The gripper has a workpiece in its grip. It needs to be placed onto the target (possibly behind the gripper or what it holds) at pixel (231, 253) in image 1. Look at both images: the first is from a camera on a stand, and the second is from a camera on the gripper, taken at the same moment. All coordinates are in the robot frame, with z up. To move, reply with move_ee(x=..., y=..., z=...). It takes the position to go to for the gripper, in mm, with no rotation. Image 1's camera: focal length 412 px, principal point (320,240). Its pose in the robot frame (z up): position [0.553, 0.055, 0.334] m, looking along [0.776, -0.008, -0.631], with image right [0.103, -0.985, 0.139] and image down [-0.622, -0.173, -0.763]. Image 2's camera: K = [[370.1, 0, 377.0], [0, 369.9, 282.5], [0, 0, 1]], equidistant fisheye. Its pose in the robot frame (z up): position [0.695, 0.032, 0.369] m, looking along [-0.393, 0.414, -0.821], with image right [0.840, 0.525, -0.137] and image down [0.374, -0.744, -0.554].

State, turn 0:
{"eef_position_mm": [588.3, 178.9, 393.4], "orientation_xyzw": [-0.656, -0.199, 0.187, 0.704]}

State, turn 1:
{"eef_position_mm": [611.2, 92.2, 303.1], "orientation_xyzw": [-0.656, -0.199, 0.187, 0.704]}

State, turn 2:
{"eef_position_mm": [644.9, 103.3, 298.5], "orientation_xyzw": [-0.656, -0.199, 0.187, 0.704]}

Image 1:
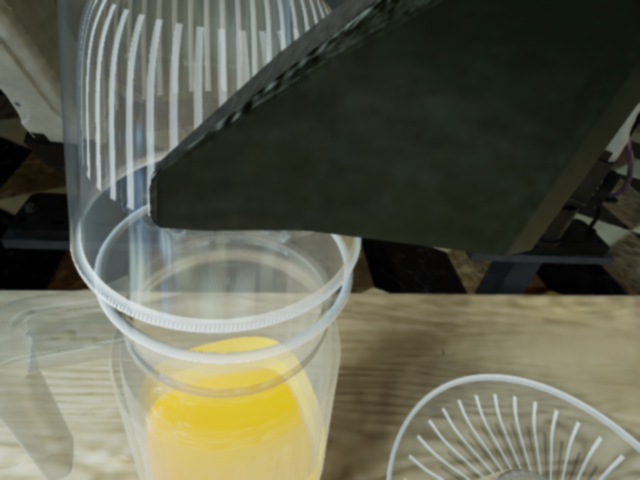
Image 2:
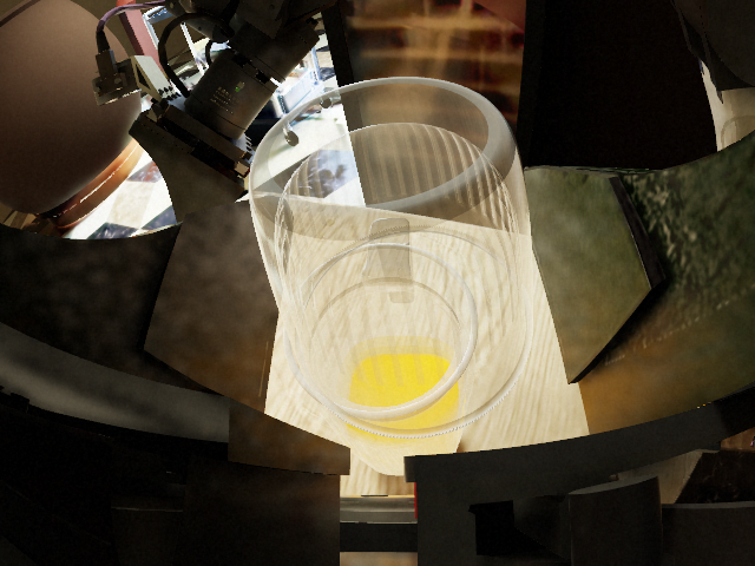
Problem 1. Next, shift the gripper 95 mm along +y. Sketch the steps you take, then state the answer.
Now at [644.9, 103.3, 298.5]
Move by [0.0, 95.0, 0.0]
x: 644.9 + 0.0 = 644.9
y: 103.3 + 95.0 = 198.3
z: 298.5 + 0.0 = 298.5
=> move_ee(x=644.9, y=198.3, z=298.5)
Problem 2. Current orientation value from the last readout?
[-0.656, -0.199, 0.187, 0.704]
